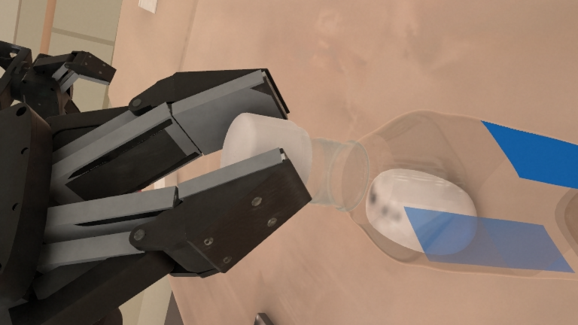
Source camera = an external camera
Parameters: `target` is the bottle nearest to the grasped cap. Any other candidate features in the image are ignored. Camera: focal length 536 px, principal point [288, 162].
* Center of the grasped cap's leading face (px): [293, 164]
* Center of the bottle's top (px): [312, 170]
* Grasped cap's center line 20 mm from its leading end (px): [245, 156]
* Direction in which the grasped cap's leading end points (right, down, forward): [0.88, 0.15, 0.44]
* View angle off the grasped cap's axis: 63°
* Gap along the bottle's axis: 7.6 mm
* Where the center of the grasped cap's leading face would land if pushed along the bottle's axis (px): [310, 167]
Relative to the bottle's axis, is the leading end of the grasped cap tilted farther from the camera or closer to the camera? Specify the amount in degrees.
0°
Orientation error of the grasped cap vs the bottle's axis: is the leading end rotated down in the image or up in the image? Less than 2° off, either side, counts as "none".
none
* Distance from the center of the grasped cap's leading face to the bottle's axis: 1.9 mm
